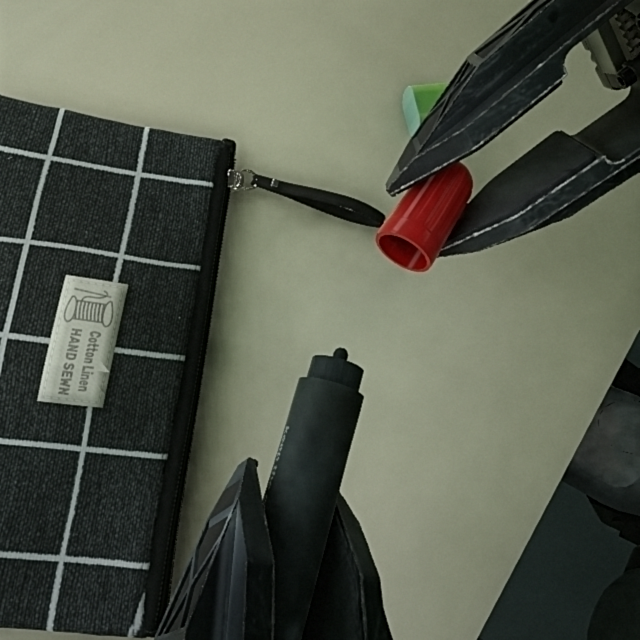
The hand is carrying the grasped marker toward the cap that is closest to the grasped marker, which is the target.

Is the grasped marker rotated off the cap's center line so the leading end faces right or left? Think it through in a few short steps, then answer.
Leading end at (342, 347)
50 mm back along its center line: (291, 530)
If it were straight, that would be at (242, 504)
The difference has a component of 54.1 px right
At about 3.91 px/mm, that's 54.1 / 3.91 = 13.8 mm
Its back end leans asin(13.8 / 50) = 16° that way, so its leading end points left
Answer: left

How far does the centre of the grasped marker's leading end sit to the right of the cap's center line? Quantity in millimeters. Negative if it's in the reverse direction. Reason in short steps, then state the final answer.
Leading end at (342, 347), cap at (402, 252)
Gap along the axis ≈ 35.4 mm
Pushed straight in, it lands at (403, 252)
Its miss has a component of 0.7 px right
Scale that way ≈ 3.27 px/mm
Offset = 0.7 / 3.27 = 0.2 mm
Answer: 0.2

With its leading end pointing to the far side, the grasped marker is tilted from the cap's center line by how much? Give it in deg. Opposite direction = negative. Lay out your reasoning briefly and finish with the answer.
If it were straight, the grasped marker would be seen about 78° from end-on
It's seen about 74° from end-on
Its back end leans 78 - 74 = 4° to the near side, so its leading end points to the far side
Answer: 4
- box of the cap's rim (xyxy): [378, 234, 427, 269]
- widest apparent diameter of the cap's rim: 54 px
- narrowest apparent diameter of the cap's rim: 24 px
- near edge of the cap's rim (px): (409, 241)
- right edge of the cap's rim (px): (425, 266)
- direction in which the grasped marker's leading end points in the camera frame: [0.28, -0.91, 0.32]
